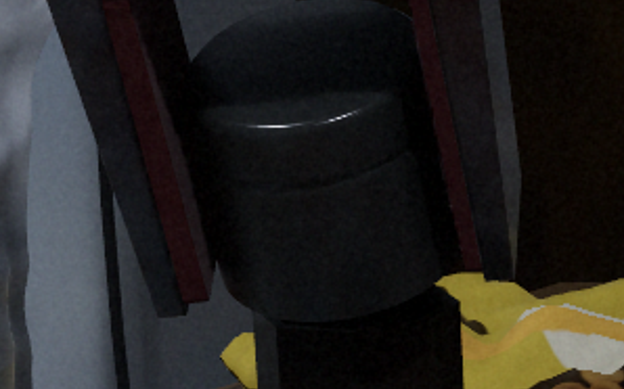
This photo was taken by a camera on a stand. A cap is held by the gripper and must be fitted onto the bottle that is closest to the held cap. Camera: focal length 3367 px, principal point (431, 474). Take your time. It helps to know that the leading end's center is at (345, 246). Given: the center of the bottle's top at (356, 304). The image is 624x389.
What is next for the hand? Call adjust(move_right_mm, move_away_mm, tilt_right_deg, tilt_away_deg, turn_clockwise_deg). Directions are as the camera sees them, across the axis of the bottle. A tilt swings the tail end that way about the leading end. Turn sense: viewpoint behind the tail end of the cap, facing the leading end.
adjust(0.9, 5.7, 8, 20, 0)
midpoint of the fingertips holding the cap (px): (339, 239)
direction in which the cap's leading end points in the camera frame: [0.17, 0.78, 0.61]
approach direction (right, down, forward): [0.05, 0.95, 0.31]
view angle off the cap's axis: 57 degrees
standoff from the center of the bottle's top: 8.9 mm
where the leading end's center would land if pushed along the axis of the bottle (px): (349, 316)
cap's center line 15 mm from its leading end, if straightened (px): (338, 125)
